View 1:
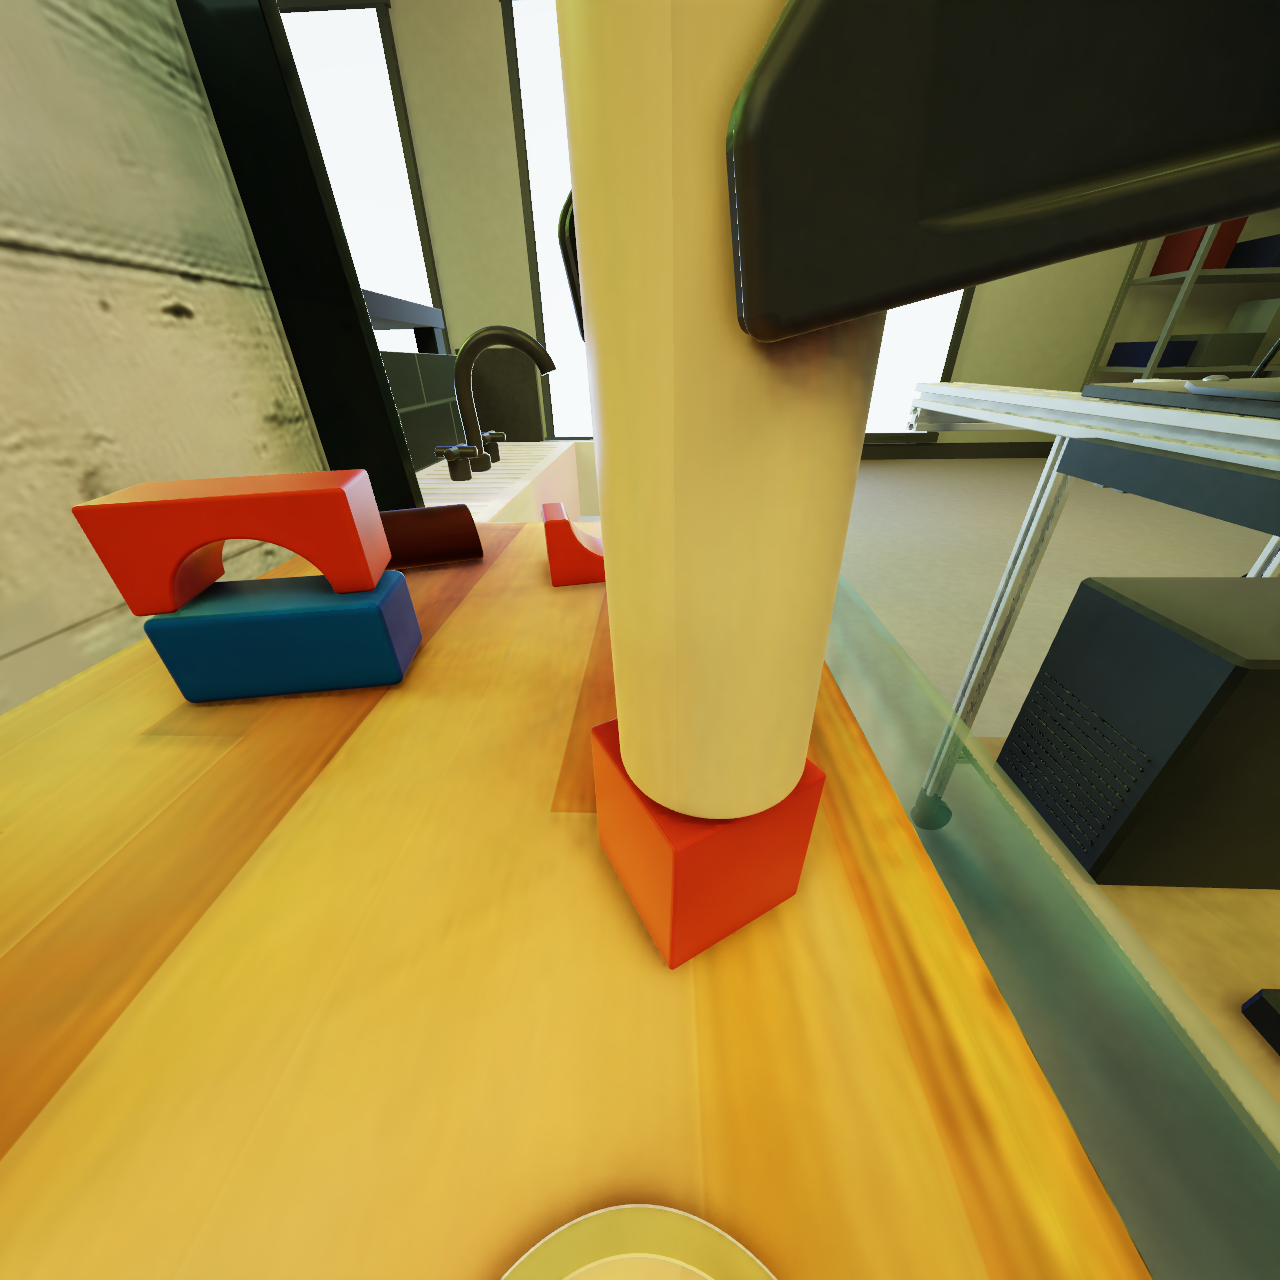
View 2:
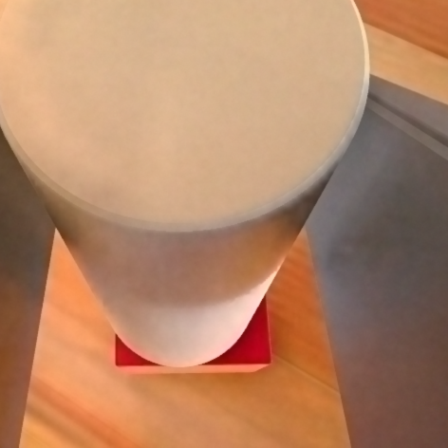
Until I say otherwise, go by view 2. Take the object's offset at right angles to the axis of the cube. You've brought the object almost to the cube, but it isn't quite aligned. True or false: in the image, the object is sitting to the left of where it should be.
True
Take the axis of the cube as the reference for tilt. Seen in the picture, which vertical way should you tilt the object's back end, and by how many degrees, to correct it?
Down, 2°
